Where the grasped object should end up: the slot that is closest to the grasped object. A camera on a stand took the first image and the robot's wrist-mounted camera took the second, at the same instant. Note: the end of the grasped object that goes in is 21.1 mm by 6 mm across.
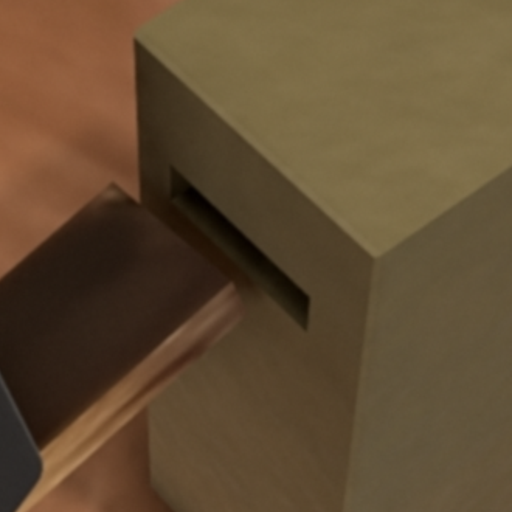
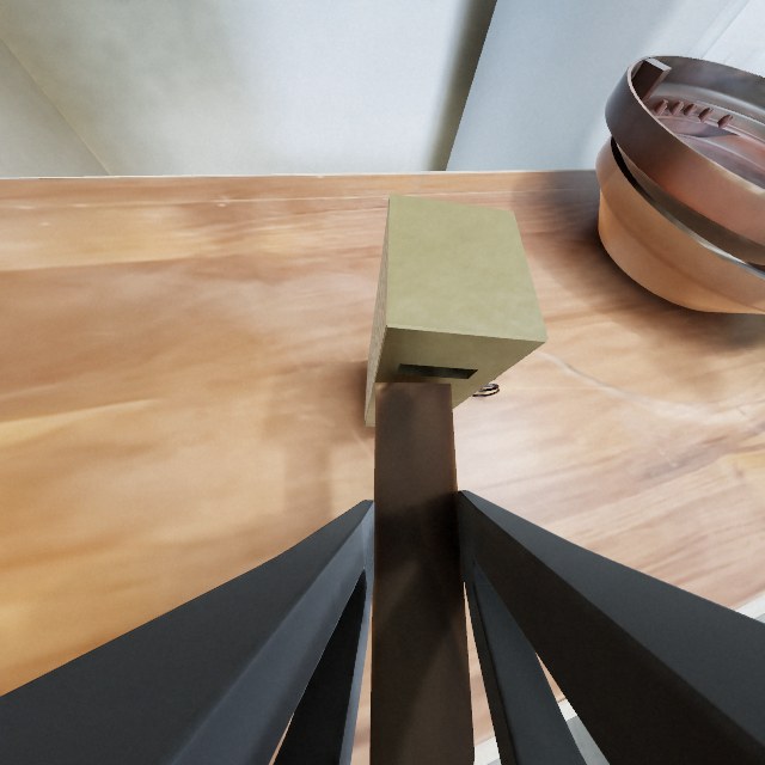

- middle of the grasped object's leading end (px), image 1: (180, 244)
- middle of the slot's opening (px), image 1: (237, 247)
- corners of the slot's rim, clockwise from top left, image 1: (170, 163), (310, 297), (307, 333), (170, 200)
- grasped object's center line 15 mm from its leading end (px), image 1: (74, 336)
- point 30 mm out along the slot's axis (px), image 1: (4, 404)
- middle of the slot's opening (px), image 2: (435, 371)
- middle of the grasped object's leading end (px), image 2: (412, 384)
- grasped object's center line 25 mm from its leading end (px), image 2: (414, 475)
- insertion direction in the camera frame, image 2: [0.03, -0.92, 0.38]
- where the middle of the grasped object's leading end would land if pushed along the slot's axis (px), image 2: (412, 375)
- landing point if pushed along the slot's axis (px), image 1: (200, 231)
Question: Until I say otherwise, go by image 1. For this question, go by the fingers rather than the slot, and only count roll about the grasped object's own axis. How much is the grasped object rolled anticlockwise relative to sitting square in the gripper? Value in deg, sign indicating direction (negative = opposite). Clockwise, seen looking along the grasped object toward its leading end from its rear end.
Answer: -1
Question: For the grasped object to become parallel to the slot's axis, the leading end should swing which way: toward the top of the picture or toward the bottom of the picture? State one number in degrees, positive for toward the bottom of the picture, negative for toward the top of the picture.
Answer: +7
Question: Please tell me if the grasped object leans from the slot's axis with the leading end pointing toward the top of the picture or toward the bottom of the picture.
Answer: up
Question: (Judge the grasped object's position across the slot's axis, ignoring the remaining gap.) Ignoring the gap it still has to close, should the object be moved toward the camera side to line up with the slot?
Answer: Yes
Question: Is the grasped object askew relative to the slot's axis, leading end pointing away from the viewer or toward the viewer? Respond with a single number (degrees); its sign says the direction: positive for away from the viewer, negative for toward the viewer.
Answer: -8
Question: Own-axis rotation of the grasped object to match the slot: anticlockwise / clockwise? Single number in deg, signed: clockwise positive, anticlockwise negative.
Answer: +12
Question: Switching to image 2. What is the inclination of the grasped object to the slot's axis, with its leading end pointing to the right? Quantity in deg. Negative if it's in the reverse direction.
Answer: +1
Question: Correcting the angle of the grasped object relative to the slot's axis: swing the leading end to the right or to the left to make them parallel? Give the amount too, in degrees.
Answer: 1 degree left
